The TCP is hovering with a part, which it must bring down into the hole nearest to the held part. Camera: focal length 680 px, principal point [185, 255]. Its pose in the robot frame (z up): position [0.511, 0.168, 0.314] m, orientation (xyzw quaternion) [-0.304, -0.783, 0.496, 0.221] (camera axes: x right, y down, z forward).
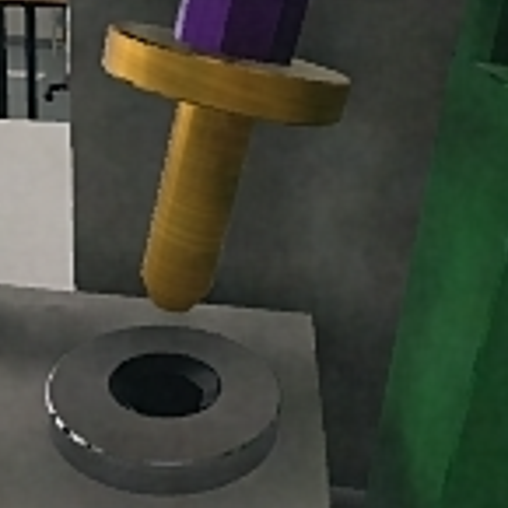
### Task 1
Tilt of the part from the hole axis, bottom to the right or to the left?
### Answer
left

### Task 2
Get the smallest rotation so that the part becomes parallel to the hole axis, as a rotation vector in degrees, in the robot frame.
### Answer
[6, 8, 0]

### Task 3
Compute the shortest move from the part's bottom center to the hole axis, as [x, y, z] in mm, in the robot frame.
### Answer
[3.4, 3.0, 0.0]

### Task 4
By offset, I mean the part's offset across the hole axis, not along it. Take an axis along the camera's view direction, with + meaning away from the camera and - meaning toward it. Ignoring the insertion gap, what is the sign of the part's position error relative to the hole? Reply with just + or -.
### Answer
+

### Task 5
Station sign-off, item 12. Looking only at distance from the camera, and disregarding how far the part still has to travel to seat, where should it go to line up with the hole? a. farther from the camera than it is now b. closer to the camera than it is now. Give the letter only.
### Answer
b

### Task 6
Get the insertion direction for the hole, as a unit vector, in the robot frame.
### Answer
[0.00, 0.00, -1.00]
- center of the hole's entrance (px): [165, 382]
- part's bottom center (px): [171, 302]
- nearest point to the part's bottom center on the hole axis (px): [167, 322]
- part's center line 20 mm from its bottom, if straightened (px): [178, 127]
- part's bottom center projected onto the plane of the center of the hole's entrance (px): [168, 360]
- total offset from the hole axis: 4.5 mm
